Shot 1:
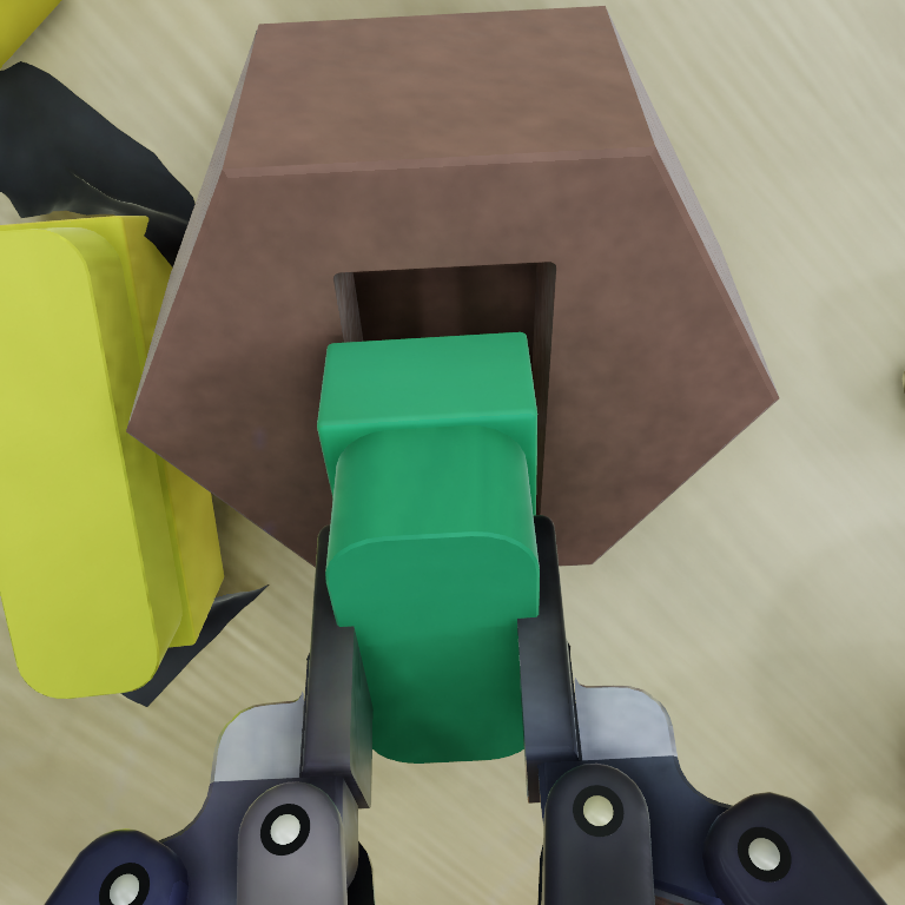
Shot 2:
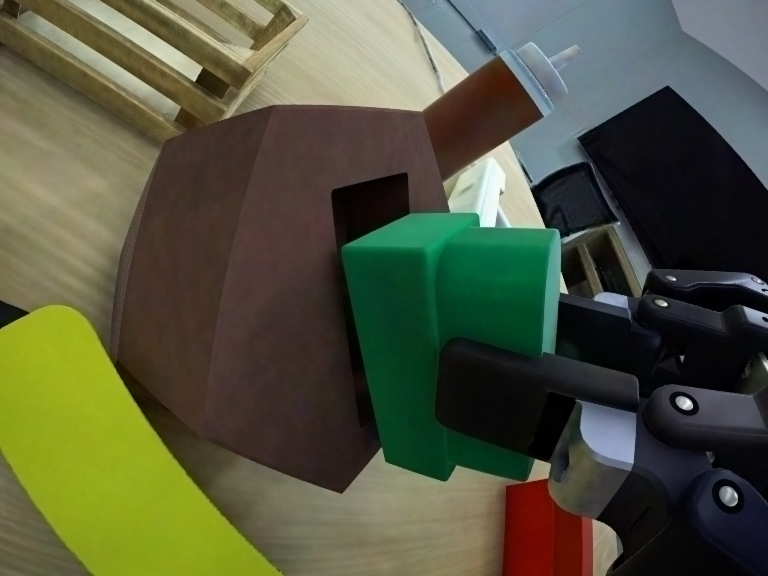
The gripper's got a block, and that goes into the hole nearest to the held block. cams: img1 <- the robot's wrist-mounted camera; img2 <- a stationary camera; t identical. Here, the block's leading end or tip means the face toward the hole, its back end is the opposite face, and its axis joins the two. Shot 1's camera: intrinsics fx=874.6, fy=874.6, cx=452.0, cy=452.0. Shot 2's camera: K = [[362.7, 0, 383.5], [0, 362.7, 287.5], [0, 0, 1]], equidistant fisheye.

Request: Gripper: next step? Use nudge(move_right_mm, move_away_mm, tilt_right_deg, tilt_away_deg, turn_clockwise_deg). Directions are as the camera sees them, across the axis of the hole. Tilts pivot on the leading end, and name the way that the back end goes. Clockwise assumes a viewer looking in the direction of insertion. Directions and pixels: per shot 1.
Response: nudge(2.7, -9.8, 1, 5, 1)
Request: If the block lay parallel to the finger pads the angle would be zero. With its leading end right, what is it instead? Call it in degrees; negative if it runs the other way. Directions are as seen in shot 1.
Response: 0
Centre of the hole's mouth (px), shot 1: (452, 417)
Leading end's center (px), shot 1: (439, 479)
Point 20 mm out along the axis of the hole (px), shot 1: (456, 508)
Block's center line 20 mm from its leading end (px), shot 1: (441, 567)
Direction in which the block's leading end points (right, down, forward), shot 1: [-0.02, -0.70, 0.72]
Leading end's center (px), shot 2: (399, 344)
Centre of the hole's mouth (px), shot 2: (383, 303)
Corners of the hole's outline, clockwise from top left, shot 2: (330, 190), (407, 171), (415, 368), (360, 430)
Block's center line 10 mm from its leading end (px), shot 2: (433, 350)
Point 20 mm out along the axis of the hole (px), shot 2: (454, 317)
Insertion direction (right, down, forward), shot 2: [-0.85, -0.16, 0.50]
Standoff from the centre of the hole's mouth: 6 mm
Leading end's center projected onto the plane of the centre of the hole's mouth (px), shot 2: (380, 339)
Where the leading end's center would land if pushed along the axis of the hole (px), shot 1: (438, 454)
